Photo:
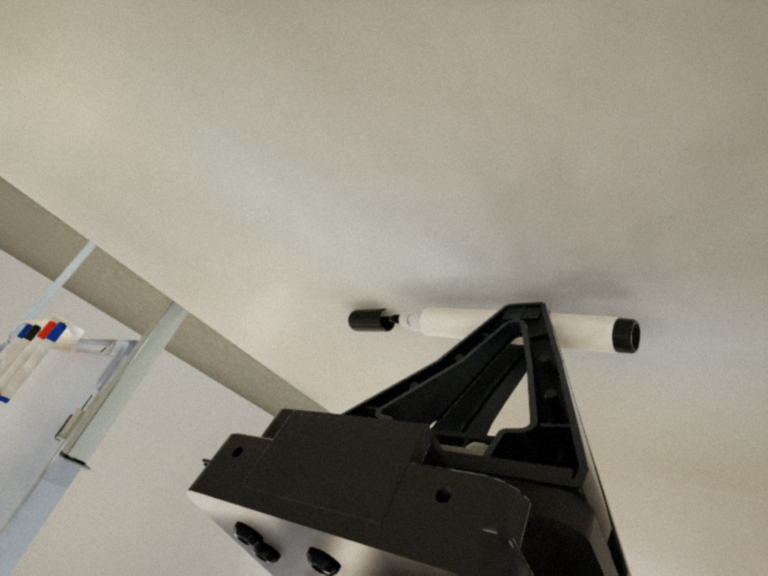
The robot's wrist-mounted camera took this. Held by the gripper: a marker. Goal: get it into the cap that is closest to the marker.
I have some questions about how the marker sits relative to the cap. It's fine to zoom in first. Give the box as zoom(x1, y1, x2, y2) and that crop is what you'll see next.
zoom(340, 280, 470, 410)
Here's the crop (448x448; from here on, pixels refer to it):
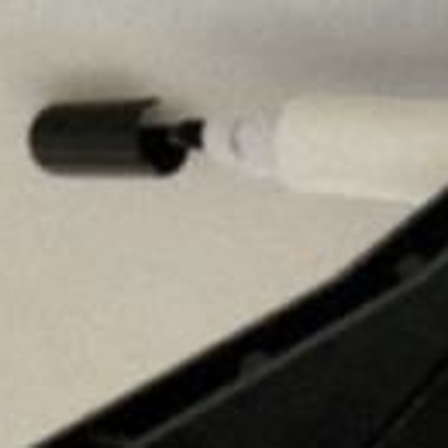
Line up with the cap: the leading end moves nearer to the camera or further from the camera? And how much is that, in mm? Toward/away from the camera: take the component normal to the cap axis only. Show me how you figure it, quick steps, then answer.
Leading end at [171, 132], cap at [164, 137]
Gap along the axis ≈ 9.7 mm
Pushed straight in, it lands at [118, 134]
Its miss has a component of 46.3 px nearer to the camera
Scale that way ≈ 5.61 px/mm
Offset = 46.3 / 5.61 = 8.3 mm
Answer: Further, 8.3 mm
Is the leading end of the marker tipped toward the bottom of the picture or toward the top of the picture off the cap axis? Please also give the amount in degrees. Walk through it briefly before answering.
Leading end at [171, 132]
30 mm back along its center line: [371, 147]
If it were straight, that would be at [363, 127]
The difference has a component of 20.0 px toward the bottom of the picture
At about 9.08 px/mm, that's 20.0 / 9.08 = 2.2 mm
Its rear end leans asin(2.2 / 30) = 4° that way, so its leading end points toward the top of the picture
Answer: Up, 4°
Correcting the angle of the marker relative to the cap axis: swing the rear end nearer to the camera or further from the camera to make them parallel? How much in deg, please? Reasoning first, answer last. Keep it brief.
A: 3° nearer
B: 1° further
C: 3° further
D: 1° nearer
Leading end at [171, 132]
30 mm back along its center line: [371, 147]
If it were straight, that would be at [363, 127]
The difference has a component of 8.4 px further from the camera
At about 5.7 px/mm, that's 8.4 / 5.7 = 1.5 mm
Its rear end leans asin(1.5 / 30) = 3° that way, so its leading end points nearer to the camera
Answer: A
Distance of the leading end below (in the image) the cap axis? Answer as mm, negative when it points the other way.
-0.6
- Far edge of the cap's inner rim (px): [188, 136]
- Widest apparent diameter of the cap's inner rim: 69 px
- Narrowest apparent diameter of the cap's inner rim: 48 px
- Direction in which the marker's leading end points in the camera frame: [-0.73, -0.01, 0.68]
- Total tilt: 5°
